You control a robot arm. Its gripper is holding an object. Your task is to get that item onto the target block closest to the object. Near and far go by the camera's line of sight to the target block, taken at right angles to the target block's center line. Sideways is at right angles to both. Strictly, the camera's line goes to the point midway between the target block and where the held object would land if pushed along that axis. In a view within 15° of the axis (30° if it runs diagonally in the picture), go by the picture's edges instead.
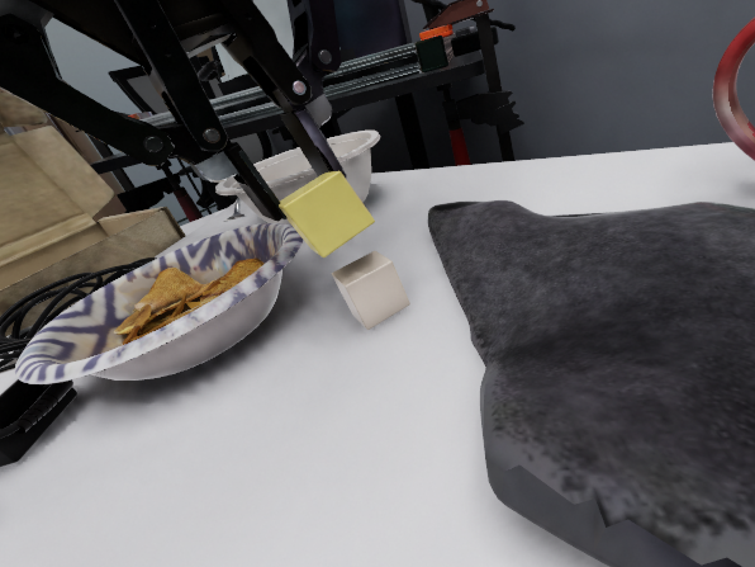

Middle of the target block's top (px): x=360, y=266
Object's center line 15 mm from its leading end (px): x=324, y=210
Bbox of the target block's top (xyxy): [330, 249, 392, 286]
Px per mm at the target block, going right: 2.0
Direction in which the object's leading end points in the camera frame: [0.46, 0.79, 0.41]
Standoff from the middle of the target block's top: 18.3 mm
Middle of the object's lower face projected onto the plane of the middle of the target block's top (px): x=356, y=267
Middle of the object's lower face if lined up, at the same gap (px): x=347, y=235
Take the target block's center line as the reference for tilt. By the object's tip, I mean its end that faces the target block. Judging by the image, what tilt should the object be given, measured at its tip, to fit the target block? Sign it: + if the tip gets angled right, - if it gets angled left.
-11°
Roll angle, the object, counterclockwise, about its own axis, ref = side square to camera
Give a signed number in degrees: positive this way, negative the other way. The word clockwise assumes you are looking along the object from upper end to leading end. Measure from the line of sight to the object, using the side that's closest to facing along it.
8
